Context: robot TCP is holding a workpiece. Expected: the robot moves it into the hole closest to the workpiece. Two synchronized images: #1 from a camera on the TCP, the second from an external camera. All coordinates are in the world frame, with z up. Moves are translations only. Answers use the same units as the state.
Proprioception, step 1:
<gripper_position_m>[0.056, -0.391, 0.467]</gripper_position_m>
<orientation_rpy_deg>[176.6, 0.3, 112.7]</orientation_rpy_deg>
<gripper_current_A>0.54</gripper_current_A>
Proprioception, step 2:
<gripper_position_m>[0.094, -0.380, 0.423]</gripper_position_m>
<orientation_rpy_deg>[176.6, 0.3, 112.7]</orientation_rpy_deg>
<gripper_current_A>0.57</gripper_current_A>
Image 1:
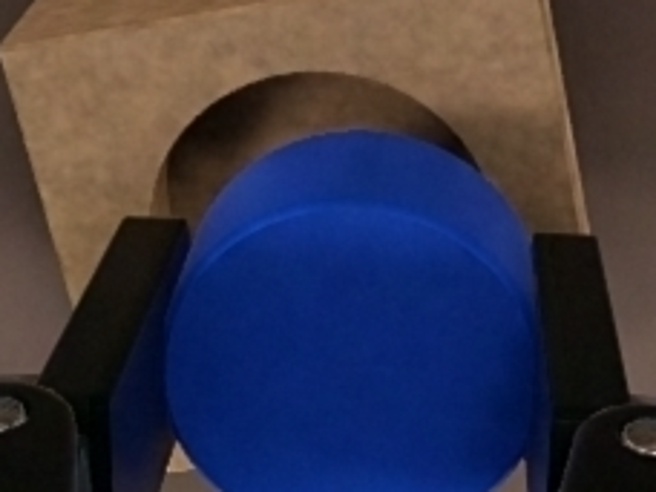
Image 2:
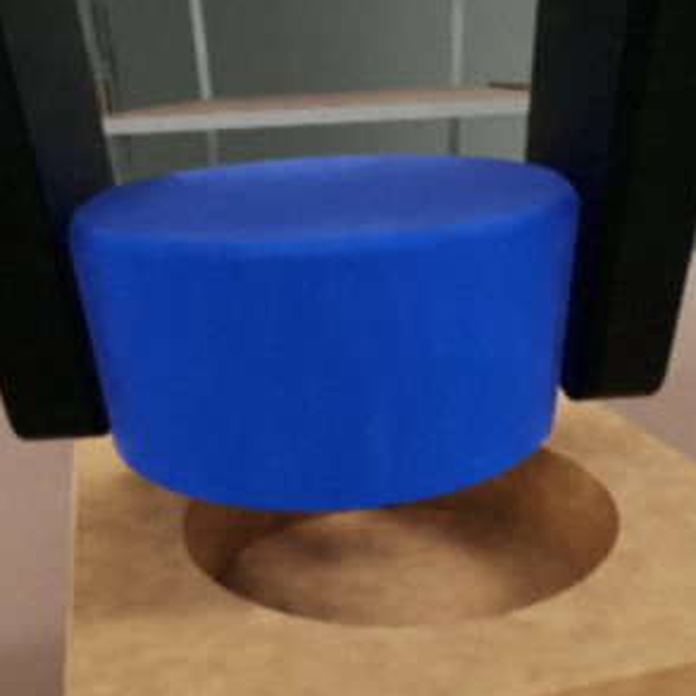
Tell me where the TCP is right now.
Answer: [0.094, -0.380, 0.423]
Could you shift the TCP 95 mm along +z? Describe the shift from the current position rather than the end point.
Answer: [0.000, 0.000, 0.095]
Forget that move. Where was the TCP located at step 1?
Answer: [0.056, -0.391, 0.467]
